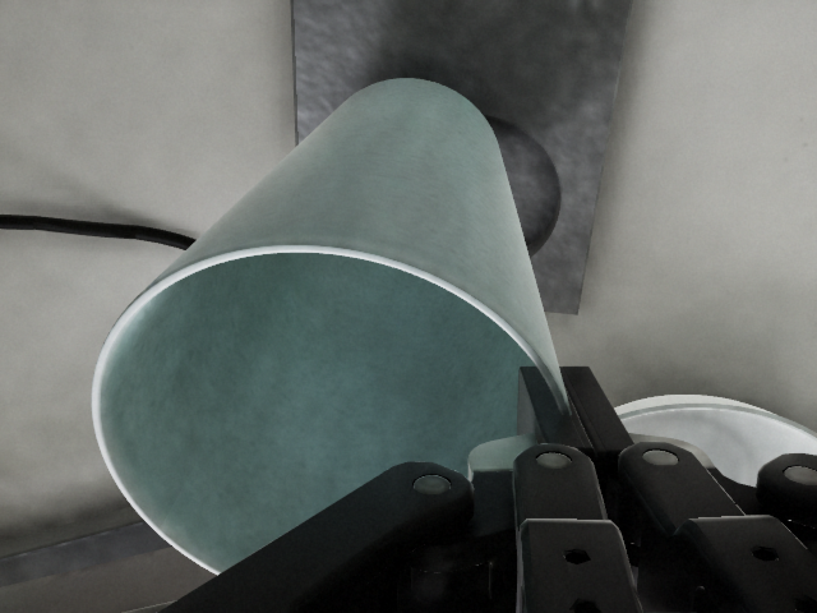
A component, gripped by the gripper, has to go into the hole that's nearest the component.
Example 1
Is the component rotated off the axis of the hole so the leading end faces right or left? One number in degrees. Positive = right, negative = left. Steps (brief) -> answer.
Leading end at (410, 165)
50 mm back along its center line: (388, 244)
If it were straight, that would be at (387, 241)
The difference has a component of 1.9 px right
At about 3.86 px/mm, that's 1.9 / 3.86 = 0.5 mm
Its rear end leans asin(0.5 / 50) = 1° that way, so its leading end points left
Answer: -1

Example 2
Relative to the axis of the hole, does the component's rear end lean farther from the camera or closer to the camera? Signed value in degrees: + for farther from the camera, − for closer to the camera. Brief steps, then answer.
If it were straight, the component would be seen about 24° from end-on
It's seen about 25° from end-on
Its rear end leans 25 - 24 = 1° farther from the camera, so its leading end points closer to the camera
Answer: 1

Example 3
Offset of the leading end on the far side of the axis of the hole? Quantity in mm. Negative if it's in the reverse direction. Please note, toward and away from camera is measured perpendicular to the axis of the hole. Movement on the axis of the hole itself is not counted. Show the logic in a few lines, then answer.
Leading end at (410, 165), hole at (470, 200)
Gap along the axis ≈ 18.1 mm
Pushed straight in, it lands at (417, 143)
Its miss has a component of 44.2 px closer to the camera
Scale that way ≈ 2.8 px/mm
Offset = 44.2 / 2.8 = 15.8 mm
Answer: -15.8
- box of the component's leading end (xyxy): [322, 77, 500, 243]
